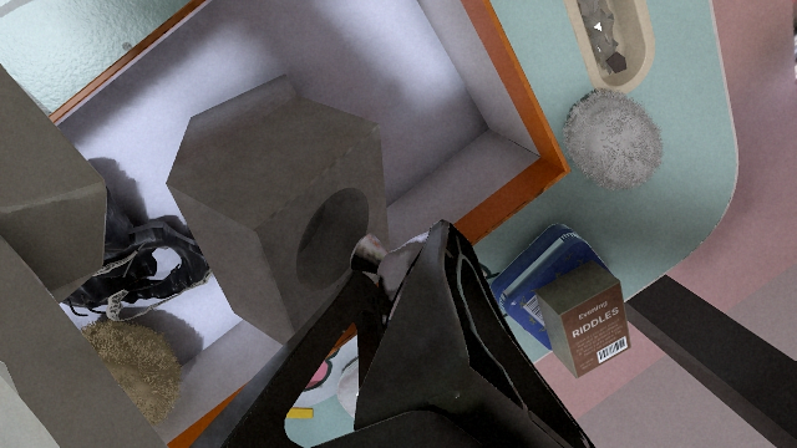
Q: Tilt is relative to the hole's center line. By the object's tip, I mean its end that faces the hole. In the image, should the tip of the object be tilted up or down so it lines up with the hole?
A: down
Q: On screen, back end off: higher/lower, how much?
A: Lower, 2°
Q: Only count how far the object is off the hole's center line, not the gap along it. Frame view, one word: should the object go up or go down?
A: down
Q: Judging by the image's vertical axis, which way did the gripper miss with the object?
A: Up
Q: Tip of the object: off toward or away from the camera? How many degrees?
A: Toward, 7°
